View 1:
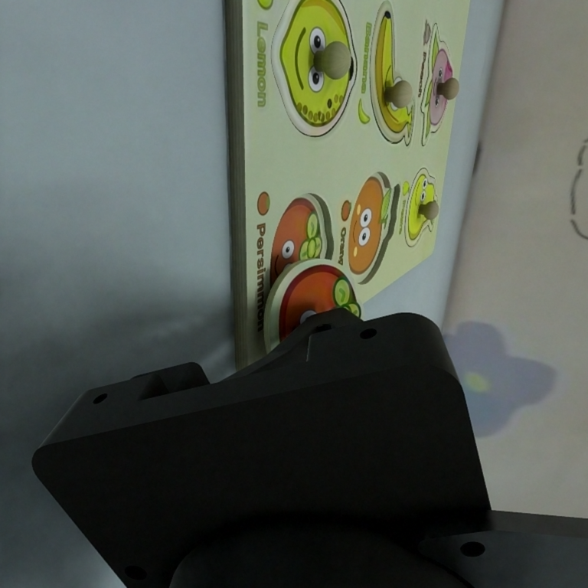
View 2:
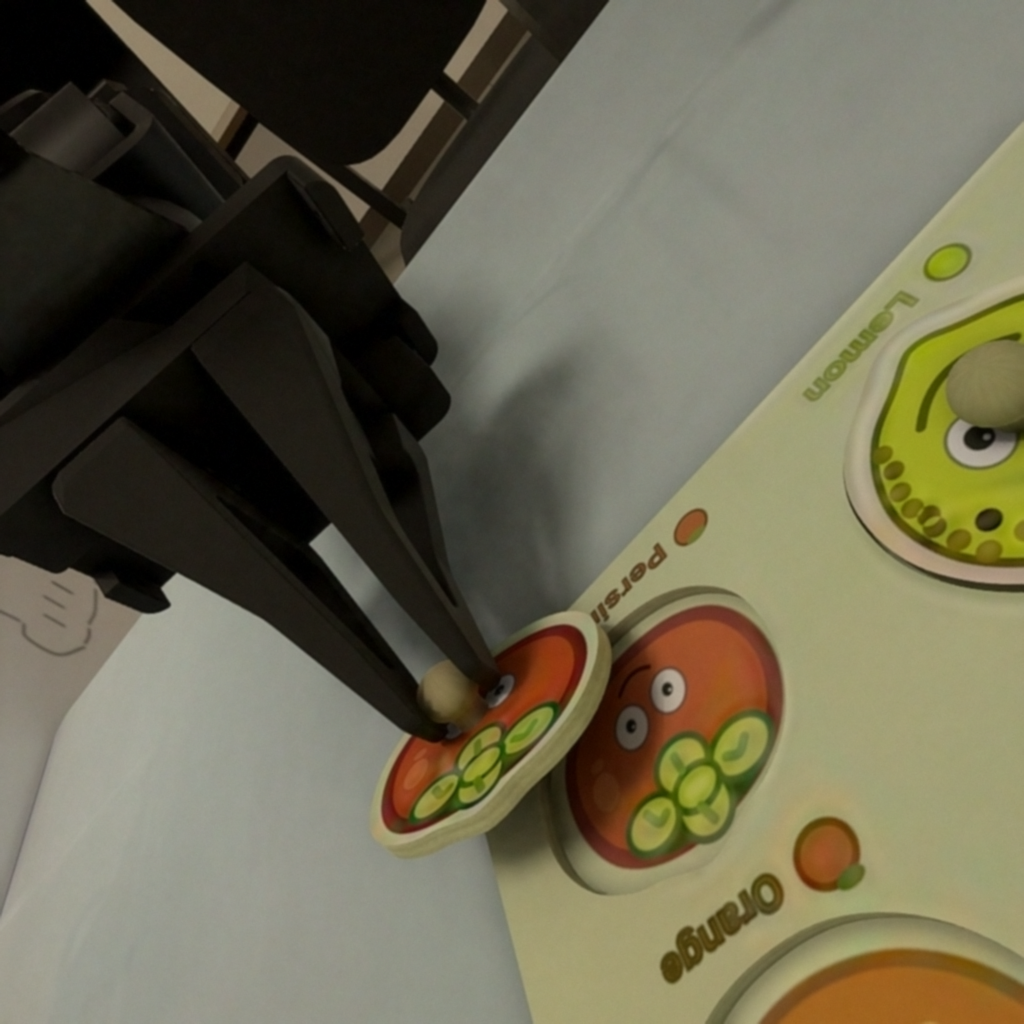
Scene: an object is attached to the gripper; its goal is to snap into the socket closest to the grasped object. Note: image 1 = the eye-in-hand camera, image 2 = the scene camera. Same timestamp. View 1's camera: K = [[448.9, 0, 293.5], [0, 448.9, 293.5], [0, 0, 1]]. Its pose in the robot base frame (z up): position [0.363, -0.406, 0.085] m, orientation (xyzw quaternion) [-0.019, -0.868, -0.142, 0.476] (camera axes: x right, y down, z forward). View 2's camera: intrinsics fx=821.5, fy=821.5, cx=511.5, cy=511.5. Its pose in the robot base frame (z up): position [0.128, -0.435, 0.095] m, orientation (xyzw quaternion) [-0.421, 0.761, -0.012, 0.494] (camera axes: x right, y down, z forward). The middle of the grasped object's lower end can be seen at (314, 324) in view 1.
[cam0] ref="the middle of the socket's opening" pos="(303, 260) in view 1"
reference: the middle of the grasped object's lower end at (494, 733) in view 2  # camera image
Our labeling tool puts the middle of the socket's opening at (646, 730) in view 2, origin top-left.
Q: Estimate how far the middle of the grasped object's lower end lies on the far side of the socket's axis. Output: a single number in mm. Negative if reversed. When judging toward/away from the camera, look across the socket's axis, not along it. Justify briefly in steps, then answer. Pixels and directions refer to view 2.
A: View 2: leading end at (494, 733), socket at (646, 730)
View 1: leading end at (314, 324), socket at (303, 260)
Let g be the gap along the axis, d the offset away from view 2's camera, and s the offset downward in view 2
s ≈ 10.6 mm
In view 2 it looks 24.4 mm out along the axis: 0.7 g + 0.71 d - 0.04 s = 24.4
In view 1 it looks 9.8 mm out along the axis: 0.86 g - 0.29 d + 0.41 s = 9.8
Solving: g = 13.6 mm, d = 21.5 mm
Answer: 21.5
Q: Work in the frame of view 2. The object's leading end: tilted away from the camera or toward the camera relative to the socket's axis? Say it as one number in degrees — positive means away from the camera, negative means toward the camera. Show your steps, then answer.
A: If it were straight, the object would be seen about 54° from end-on
It's seen about 65° from end-on
Its tail end leans 65 - 54 = 11° away from the camera, so its leading end points toward the camera
Answer: -11
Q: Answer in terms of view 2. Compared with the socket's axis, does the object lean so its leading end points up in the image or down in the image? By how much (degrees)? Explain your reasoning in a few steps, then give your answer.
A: Leading end at (494, 733)
10 mm back along its center line: (457, 697)
If it were straight, that would be at (451, 716)
The difference has a component of 20.0 px up in the image
At about 5.87 px/mm, that's 20.0 / 5.87 = 3.4 mm
Its tail end leans asin(3.4 / 10) = 20° that way, so its leading end points down in the image
Answer: down, 20 degrees
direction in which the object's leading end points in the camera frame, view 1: [-0.59, -0.13, 0.79]
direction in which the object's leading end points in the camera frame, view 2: [0.65, 0.71, 0.26]
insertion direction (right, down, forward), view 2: [0.74, 0.43, 0.51]
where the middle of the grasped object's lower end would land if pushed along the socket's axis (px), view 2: (548, 754)
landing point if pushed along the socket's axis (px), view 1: (286, 316)
